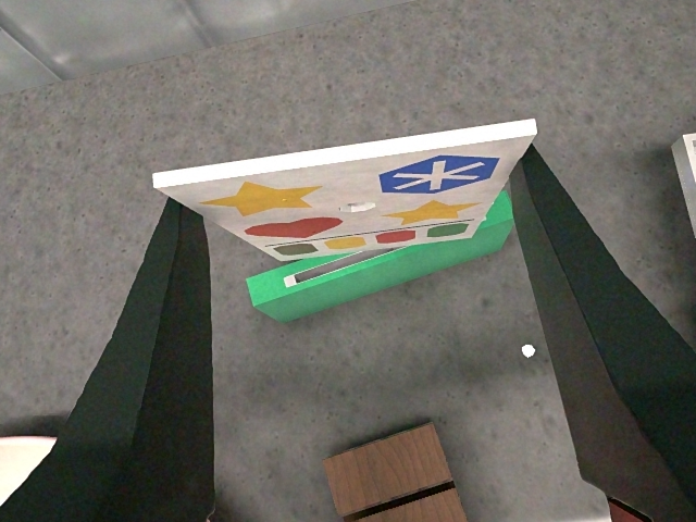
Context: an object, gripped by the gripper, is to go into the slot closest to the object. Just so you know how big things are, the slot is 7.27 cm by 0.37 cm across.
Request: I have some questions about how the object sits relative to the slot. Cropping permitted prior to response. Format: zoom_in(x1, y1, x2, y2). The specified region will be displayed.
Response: zoom_in(210, 0, 540, 330)
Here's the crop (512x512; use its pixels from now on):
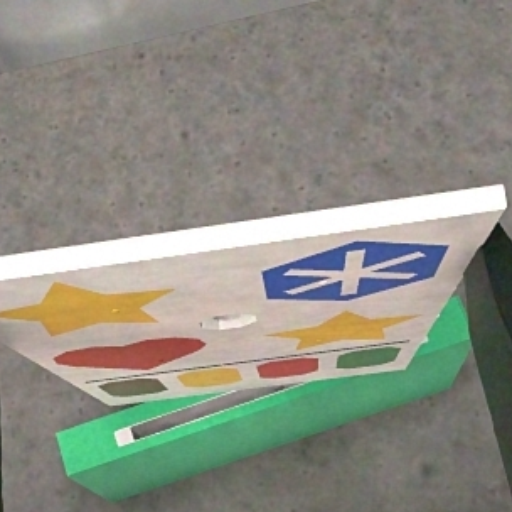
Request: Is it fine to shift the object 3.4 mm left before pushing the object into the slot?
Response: No. That move goes the wrong way. Swing the object's tail end 7 deg away from the camera, pivoting on its bottom. Turn it 12 deg counterclockwise, as seen from its tail end. Move the object 3.4 mm right. Then slide it straight in.
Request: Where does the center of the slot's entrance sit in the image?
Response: (269, 386)
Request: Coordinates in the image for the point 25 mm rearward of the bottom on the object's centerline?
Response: (246, 362)
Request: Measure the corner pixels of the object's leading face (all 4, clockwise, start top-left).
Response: (109, 394), (403, 357), (404, 369), (110, 406)
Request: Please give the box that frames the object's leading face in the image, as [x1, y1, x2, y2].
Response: [109, 357, 404, 406]
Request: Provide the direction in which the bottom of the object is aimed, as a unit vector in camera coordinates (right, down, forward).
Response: [0.11, 0.14, 0.98]
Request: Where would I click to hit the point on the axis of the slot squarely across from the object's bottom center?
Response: (268, 379)
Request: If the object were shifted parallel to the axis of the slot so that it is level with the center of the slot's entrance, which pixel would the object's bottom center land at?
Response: (256, 389)
